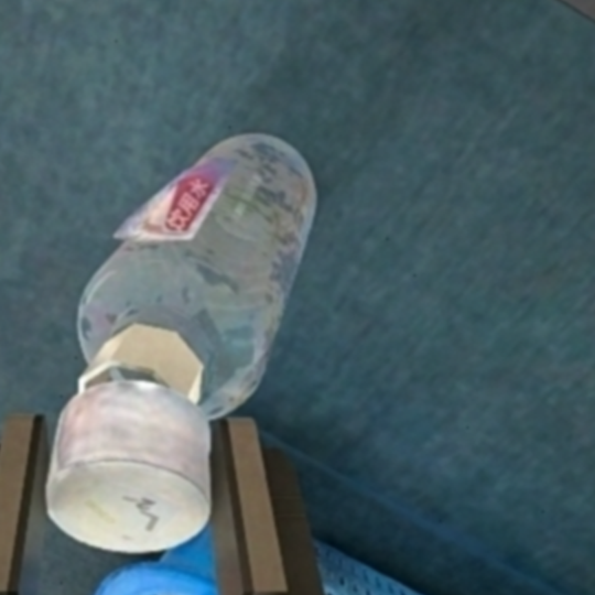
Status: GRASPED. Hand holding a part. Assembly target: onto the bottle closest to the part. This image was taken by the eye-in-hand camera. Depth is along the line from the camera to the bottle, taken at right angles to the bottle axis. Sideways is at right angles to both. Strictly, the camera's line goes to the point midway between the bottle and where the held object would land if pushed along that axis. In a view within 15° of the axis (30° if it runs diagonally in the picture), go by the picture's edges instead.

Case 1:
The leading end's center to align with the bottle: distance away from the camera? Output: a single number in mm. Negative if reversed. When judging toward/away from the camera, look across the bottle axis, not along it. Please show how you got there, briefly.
Leading end at [135, 429], bottle at [128, 409]
Gap along the axis ≈ 9.8 mm
Pushed straight on, it lands at [148, 404]
Its miss has a component of 14.6 px closer to the camera
Scale that way ≈ 3.3 px/mm
Offset = 14.6 / 3.3 = 4.4 mm
Answer: 4.4

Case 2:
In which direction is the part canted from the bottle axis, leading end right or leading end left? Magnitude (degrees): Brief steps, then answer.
Leading end at [135, 429]
20 mm back along its center line: [127, 506]
If it were straight, that would be at [102, 488]
The difference has a component of 30.6 px right
At about 5.08 px/mm, that's 30.6 / 5.08 = 6.0 mm
Its rear end leans asin(6.0 / 20) = 17° that way, so its leading end points left
Answer: 17 degrees left

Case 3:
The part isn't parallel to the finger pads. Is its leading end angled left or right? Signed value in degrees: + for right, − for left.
5

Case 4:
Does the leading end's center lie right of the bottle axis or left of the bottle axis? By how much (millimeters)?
3.4 mm right

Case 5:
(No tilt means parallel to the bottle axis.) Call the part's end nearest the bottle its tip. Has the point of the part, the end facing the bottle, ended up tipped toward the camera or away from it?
Toward the camera

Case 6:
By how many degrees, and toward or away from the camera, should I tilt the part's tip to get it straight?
6 degrees, away from the camera.

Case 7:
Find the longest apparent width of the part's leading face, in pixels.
150

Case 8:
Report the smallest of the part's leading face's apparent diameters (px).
96

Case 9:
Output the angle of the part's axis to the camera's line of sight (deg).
51

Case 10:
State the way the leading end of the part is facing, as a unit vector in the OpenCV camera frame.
[0.05, -0.73, 0.68]
